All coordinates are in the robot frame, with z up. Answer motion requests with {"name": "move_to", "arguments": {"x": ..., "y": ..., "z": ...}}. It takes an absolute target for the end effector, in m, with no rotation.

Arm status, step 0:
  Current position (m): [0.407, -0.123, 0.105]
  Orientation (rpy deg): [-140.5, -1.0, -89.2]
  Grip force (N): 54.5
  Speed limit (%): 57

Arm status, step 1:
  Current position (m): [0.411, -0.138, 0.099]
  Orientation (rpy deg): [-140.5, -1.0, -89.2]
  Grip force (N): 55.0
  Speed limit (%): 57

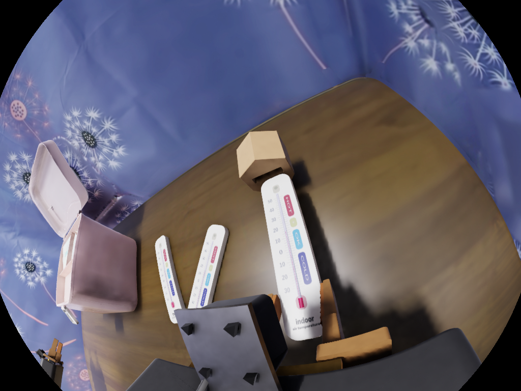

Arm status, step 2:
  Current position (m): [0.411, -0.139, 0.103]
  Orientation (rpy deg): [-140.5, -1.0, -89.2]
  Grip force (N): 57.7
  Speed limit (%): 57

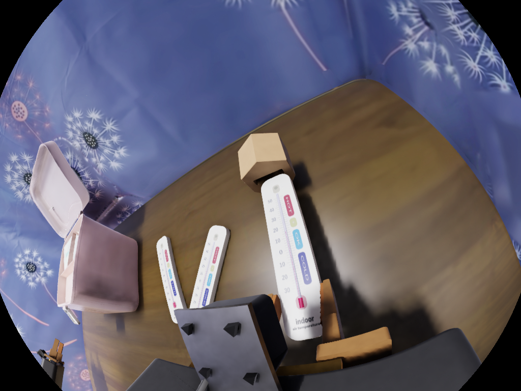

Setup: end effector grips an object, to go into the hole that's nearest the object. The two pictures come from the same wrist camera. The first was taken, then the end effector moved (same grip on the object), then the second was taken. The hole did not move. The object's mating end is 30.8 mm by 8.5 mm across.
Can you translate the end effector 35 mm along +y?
{"name": "move_to", "arguments": {"x": 0.411, "y": -0.104, "z": 0.103}}
